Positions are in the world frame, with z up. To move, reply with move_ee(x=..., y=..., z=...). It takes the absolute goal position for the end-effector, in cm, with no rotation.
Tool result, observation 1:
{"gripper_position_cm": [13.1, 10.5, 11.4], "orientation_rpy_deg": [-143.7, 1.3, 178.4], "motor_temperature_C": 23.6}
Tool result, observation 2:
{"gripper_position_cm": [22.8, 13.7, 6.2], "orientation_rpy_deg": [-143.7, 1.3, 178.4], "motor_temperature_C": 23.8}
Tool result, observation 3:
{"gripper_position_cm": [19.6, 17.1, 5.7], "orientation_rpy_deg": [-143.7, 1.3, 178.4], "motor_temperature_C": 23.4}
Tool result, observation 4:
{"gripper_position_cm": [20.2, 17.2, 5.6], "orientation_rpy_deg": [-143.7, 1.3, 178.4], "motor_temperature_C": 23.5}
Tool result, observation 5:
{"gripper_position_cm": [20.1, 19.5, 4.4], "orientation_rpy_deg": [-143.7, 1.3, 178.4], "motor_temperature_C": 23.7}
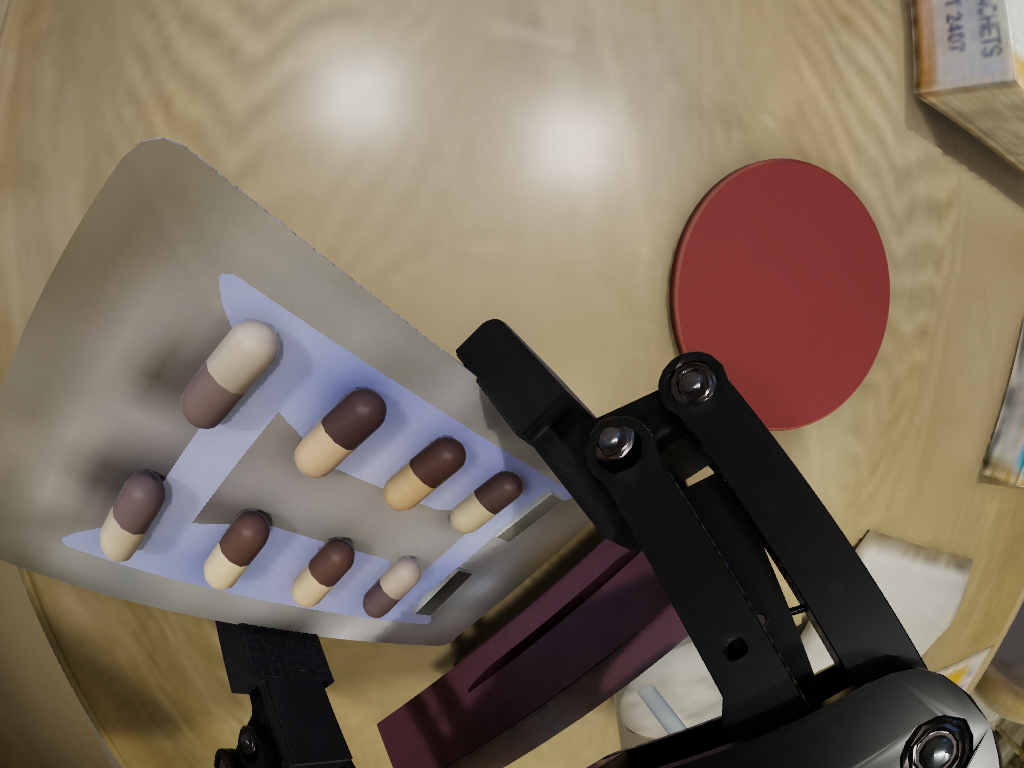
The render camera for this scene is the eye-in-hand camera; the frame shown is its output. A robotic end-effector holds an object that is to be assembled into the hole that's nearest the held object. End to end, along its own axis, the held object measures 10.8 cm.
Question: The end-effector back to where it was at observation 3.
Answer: move_ee(x=19.6, y=17.1, z=5.7)
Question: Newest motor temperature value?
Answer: 23.7 C
